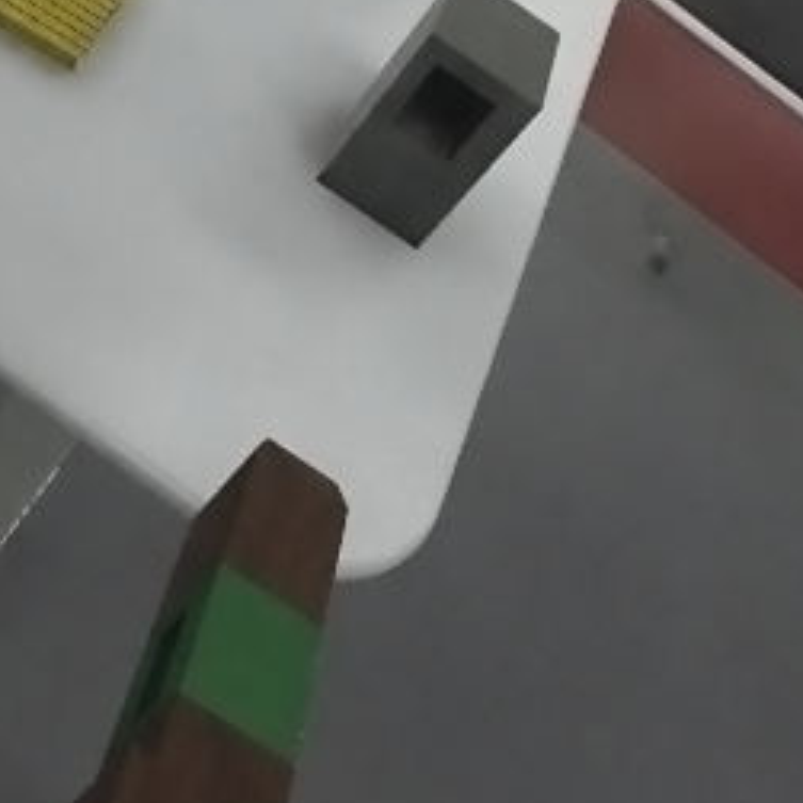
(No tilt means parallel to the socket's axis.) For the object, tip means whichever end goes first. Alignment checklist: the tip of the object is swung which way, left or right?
left
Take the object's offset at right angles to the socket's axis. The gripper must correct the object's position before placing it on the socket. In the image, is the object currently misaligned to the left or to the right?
To the left
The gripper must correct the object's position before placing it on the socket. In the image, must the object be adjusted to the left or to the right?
To the right
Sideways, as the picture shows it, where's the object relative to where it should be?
Too far left
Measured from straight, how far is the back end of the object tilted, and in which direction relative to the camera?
7°, toward the camera
